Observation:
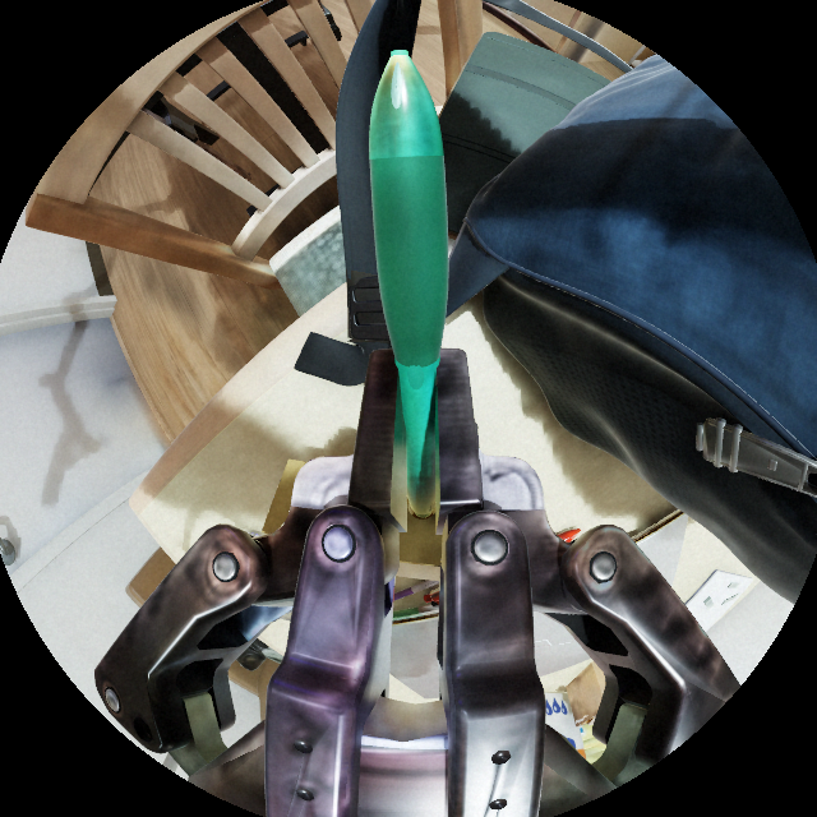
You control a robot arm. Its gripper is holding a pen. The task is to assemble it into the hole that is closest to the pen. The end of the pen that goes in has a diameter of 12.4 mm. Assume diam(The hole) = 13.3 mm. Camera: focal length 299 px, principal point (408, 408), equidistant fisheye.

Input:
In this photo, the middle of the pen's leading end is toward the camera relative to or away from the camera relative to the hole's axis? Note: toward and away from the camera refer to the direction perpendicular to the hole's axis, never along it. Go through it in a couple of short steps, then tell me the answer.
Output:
Leading end at (423, 510), hole at (422, 505)
Gap along the axis ≈ 3.7 mm
Pushed straight in, it lands at (423, 513)
Its miss has a component of 7.4 px toward the camera
Scale that way ≈ 2.0 px/mm
Offset = 7.4 / 2.0 = 3.7 mm
So: toward
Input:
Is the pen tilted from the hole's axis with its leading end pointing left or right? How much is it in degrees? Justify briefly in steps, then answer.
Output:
Leading end at (423, 510)
50 mm back along its center line: (421, 449)
If it were straight, that would be at (421, 449)
The difference has a component of 0.8 px left
At about 3.31 px/mm, that's 0.8 / 3.31 = 0.2 mm
Its rear end leans asin(0.2 / 50) = 0° that way
So: 0°
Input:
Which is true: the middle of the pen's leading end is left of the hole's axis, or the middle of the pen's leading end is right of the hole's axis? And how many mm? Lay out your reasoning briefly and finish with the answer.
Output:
Leading end at (423, 510), hole at (422, 505)
Gap along the axis ≈ 3.7 mm
Pushed straight in, it lands at (423, 513)
Its miss has a component of 0.4 px right
Scale that way ≈ 2.19 px/mm
Offset = 0.4 / 2.19 = 0.2 mm
So: 0.2 mm right
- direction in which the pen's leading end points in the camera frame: [0.05, 0.66, 0.75]
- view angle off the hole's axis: 22°
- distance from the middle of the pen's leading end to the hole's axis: 3.7 mm
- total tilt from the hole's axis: 0°
